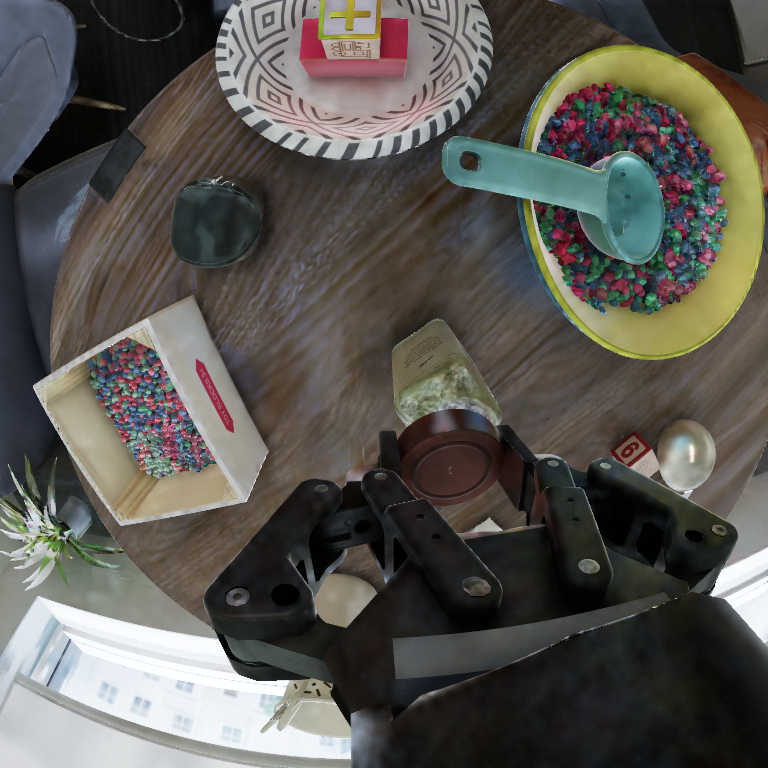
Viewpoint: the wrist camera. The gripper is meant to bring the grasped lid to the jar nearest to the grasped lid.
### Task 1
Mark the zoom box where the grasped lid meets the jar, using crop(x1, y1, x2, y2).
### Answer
crop(370, 350, 570, 550)
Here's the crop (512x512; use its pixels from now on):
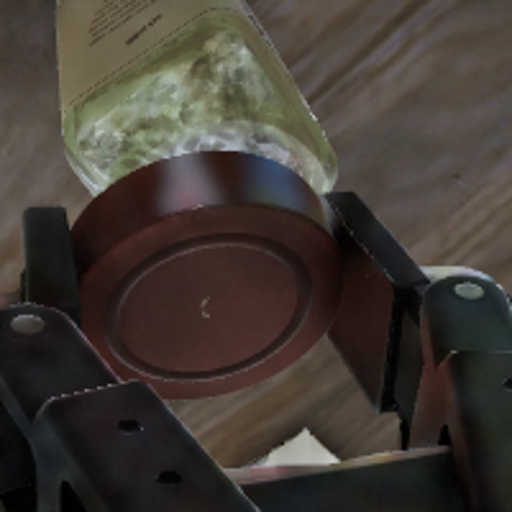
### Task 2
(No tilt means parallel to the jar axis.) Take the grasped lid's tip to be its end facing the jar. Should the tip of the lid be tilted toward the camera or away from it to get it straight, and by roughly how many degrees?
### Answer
Away from the camera, 11°
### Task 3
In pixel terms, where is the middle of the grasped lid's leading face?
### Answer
[195, 257]
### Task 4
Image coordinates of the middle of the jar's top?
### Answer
[224, 219]
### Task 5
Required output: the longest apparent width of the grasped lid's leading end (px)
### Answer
271 px
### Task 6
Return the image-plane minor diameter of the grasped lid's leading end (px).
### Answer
191 px
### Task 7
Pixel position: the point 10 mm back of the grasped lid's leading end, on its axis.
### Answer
[206, 302]
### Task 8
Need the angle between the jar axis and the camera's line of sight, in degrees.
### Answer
33 degrees
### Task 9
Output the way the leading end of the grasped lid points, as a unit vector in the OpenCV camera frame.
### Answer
[-0.05, -0.57, 0.82]
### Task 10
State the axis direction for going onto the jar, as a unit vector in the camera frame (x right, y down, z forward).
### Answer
[0.00, -0.40, 0.91]
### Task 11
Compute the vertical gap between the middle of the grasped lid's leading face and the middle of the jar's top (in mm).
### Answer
11.2 mm
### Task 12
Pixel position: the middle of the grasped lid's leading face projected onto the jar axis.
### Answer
[235, 254]
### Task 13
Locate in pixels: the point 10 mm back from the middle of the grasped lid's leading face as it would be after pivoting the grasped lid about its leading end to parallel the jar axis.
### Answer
[204, 293]
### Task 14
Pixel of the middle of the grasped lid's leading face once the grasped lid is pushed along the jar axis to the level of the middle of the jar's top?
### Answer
[186, 222]
